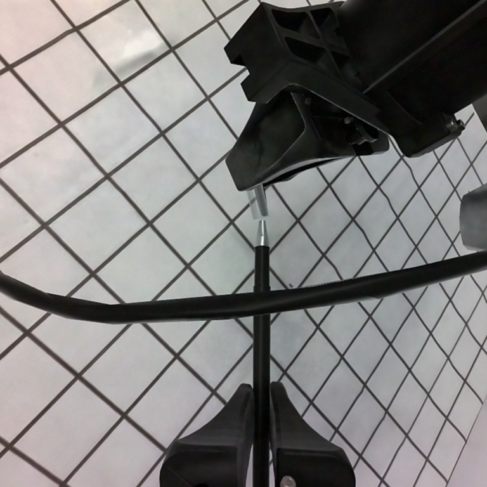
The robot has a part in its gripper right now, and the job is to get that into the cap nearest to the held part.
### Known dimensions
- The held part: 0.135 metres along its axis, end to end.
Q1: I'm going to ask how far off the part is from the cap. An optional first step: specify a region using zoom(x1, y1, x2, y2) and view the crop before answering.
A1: zoom(230, 170, 330, 270)
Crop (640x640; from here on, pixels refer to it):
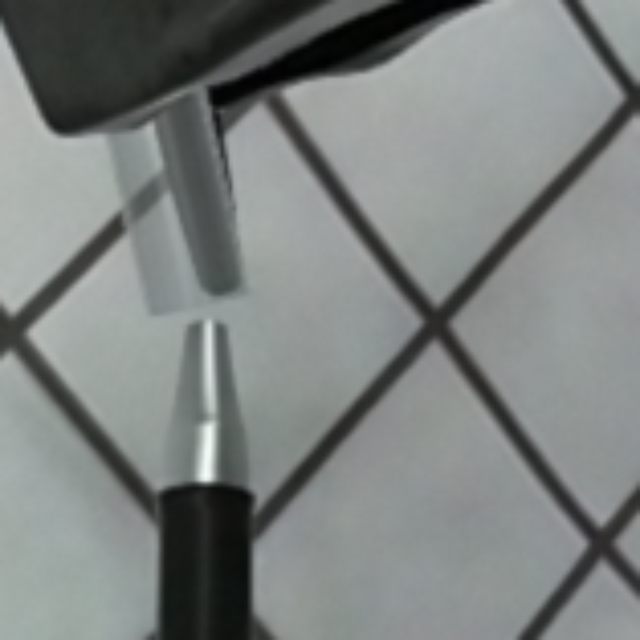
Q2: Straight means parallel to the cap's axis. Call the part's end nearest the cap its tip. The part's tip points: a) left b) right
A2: b
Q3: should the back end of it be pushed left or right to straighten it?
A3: right
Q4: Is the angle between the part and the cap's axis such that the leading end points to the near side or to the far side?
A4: far side
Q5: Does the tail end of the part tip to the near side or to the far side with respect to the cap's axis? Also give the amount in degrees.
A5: near side, 20°
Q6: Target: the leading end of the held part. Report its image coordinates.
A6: (206, 324)
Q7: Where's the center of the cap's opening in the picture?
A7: (199, 306)
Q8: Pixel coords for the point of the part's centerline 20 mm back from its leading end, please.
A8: (205, 547)
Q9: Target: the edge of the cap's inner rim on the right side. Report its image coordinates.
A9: (248, 294)
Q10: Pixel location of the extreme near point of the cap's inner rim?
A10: (199, 306)
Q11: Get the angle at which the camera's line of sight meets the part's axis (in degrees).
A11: 72°
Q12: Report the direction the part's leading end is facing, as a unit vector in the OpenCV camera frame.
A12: [0.02, -0.97, 0.25]
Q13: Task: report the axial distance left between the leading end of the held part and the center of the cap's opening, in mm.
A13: 1.6 mm
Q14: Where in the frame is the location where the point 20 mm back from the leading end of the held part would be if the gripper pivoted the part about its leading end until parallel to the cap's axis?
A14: (258, 546)
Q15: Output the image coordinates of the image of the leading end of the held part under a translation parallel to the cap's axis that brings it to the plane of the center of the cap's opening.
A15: (202, 306)
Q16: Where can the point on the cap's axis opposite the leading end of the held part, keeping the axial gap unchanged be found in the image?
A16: (203, 323)
